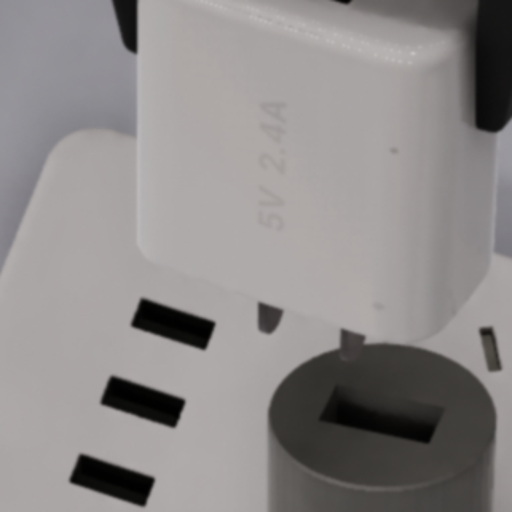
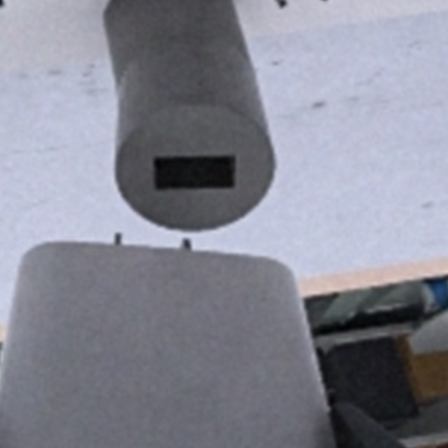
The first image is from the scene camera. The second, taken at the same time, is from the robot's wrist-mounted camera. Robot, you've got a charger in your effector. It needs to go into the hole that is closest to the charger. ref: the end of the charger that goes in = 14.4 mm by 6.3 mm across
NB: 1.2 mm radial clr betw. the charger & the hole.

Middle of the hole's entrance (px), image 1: (382, 414)
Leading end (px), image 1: (311, 343)
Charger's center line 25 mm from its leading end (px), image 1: (315, 204)
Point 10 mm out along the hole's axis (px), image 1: (383, 360)
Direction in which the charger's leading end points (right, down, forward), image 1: [-0.02, 0.78, 0.62]
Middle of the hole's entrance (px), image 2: (194, 172)
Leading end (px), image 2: (151, 240)
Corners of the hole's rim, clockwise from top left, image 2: (153, 157), (236, 154), (234, 188), (154, 190)
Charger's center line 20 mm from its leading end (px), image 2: (152, 319)
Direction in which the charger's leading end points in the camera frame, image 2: [0.01, -0.61, 0.79]
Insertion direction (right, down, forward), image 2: [0.02, -0.61, 0.79]
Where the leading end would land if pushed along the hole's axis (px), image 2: (150, 193)
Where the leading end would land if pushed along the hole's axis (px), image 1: (310, 422)

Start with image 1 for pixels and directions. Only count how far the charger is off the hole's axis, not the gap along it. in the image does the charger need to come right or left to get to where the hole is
right

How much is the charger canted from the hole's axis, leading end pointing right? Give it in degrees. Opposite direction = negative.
-1

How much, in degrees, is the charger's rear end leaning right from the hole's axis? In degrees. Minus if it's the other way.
1

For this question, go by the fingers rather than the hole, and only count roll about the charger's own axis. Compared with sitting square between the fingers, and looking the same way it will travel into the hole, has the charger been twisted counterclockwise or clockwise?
clockwise

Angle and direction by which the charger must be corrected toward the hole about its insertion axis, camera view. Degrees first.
9° counterclockwise

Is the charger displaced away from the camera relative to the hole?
No

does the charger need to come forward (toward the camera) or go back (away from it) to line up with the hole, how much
back, 2.1 mm

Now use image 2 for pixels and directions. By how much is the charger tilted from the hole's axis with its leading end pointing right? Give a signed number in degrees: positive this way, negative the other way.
-1
